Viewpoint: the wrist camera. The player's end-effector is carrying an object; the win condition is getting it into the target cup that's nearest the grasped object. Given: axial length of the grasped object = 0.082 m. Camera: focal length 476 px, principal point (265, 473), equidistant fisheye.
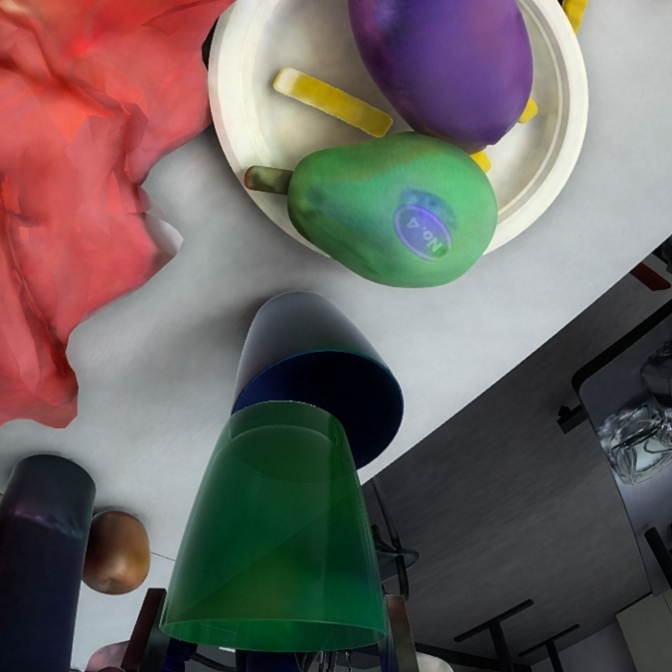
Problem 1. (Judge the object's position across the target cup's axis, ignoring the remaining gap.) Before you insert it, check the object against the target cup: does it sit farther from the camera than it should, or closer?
Closer

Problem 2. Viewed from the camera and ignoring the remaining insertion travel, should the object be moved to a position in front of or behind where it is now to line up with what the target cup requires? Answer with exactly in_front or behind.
behind

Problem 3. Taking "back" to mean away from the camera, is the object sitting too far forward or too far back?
too far forward

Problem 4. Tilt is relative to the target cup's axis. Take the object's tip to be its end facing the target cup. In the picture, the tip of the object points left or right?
right

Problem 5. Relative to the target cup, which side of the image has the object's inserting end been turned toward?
Right

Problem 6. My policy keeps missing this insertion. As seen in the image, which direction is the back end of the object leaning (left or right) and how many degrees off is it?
Left, 8.9 degrees

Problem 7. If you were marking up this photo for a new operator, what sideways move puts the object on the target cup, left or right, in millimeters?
Right, 15.9 mm

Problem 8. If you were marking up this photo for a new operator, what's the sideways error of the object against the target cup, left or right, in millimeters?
Left, 15.9 mm

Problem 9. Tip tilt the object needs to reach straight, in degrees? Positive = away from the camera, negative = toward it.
+12.8°
